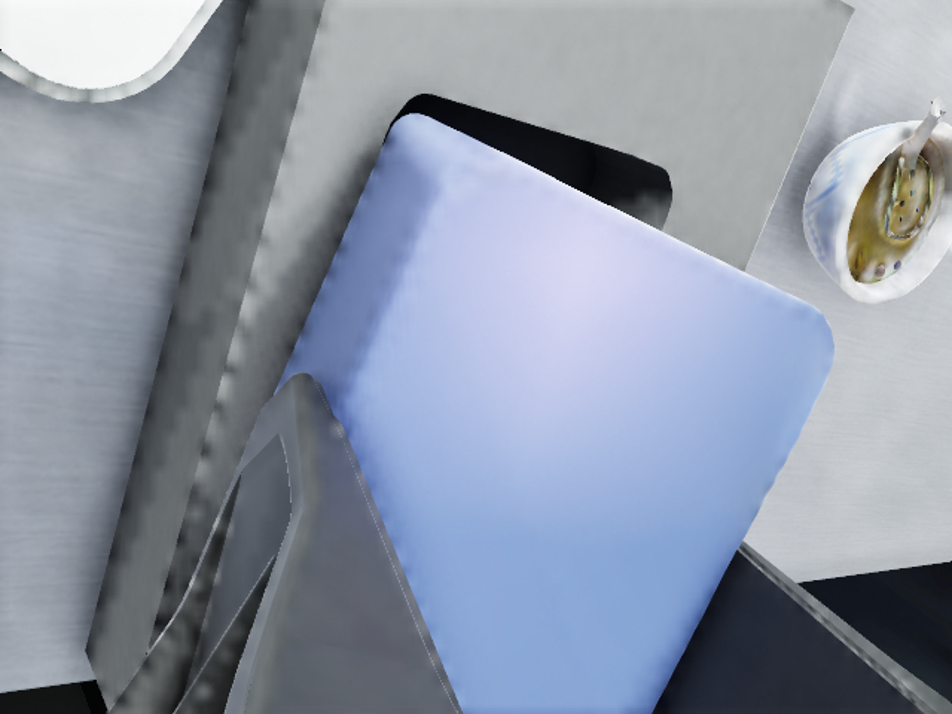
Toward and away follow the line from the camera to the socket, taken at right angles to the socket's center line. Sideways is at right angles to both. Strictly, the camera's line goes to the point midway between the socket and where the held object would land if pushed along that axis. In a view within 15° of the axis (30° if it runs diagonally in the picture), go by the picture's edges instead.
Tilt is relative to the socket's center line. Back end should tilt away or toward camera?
away
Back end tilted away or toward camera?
toward
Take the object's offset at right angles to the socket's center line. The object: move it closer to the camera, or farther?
Farther
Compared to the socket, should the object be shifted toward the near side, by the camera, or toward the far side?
Toward the far side, 6.9 mm.
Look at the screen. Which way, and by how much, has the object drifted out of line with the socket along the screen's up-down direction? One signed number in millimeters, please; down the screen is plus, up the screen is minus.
+9.1 mm
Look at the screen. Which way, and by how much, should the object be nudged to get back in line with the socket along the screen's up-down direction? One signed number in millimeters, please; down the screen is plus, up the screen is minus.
-9.1 mm
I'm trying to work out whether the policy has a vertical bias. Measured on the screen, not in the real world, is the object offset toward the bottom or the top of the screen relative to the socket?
Bottom
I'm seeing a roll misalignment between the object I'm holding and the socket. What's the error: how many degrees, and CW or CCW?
9° CW
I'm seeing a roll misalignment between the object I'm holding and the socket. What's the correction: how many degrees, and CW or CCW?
9° CCW
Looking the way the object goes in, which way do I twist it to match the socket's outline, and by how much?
Counterclockwise, 9°
